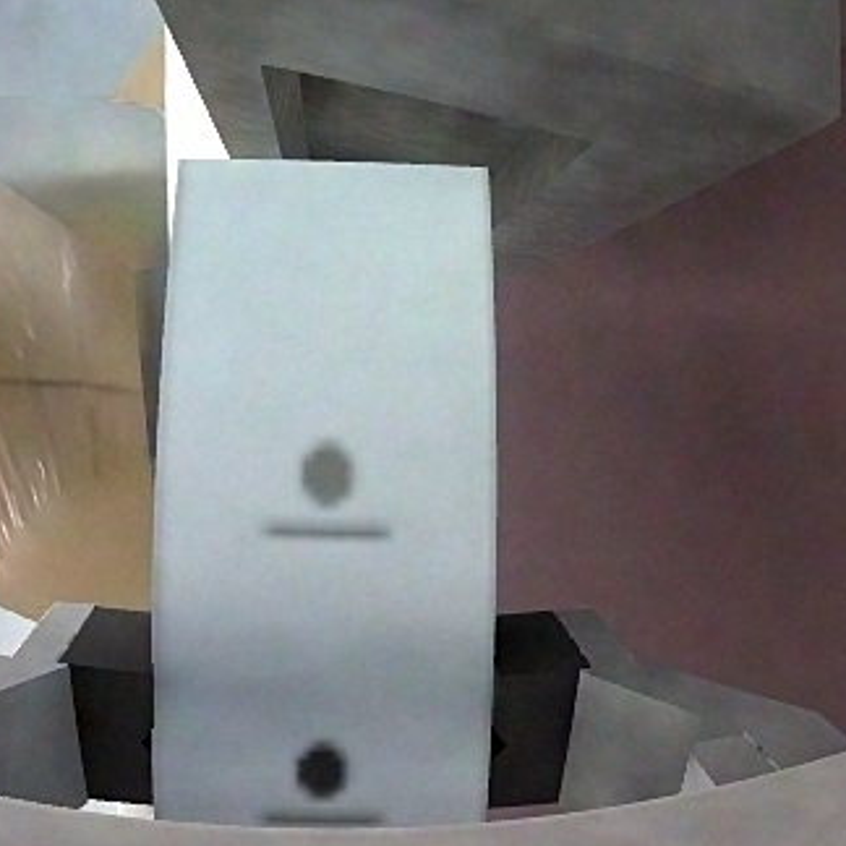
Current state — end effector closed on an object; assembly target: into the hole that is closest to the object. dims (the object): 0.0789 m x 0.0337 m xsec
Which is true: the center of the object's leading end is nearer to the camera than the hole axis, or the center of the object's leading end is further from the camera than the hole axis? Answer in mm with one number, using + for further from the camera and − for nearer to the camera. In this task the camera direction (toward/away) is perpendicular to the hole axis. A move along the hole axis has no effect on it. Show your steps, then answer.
Leading end at (328, 263), hole at (396, 189)
Gap along the axis ≈ 13.5 mm
Pushed straight in, it lands at (347, 182)
Its miss has a component of 3.8 px further from the camera
Scale that way ≈ 1.52 px/mm
Offset = 3.8 / 1.52 = 2.5 mm
So: 2.5
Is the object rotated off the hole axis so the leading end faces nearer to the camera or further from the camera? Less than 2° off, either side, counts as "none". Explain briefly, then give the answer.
If it were straight, the object would be seen about 83° from end-on
It's seen about 74° from end-on
Its back end leans 83 - 74 = 9° nearer to the camera, so its leading end points further from the camera
So: further
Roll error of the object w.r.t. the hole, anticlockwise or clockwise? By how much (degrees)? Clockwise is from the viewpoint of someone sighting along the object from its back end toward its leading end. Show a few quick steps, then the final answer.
Across its leading end, its midline runs from (220, 260) to (435, 266)
Matched to the hole, that would run from (220, 260) to (435, 266)
So it's rolled about 0°
So: 0°
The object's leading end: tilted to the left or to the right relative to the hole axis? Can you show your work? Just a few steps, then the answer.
Leading end at (328, 263)
50 mm back along its center line: (320, 590)
If it were straight, that would be at (257, 571)
The difference has a component of 65.7 px to the right
At about 6.58 px/mm, that's 65.7 / 6.58 = 10.0 mm
Its back end leans asin(10.0 / 50) = 12° that way, so its leading end points to the left
So: left
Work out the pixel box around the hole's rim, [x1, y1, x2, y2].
[259, 63, 594, 253]
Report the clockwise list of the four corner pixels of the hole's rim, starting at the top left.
(259, 63), (594, 142), (464, 253), (295, 214)
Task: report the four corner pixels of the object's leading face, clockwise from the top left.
(178, 158), (488, 167), (406, 319), (243, 314)
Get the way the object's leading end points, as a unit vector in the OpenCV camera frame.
[0.02, -0.96, 0.28]
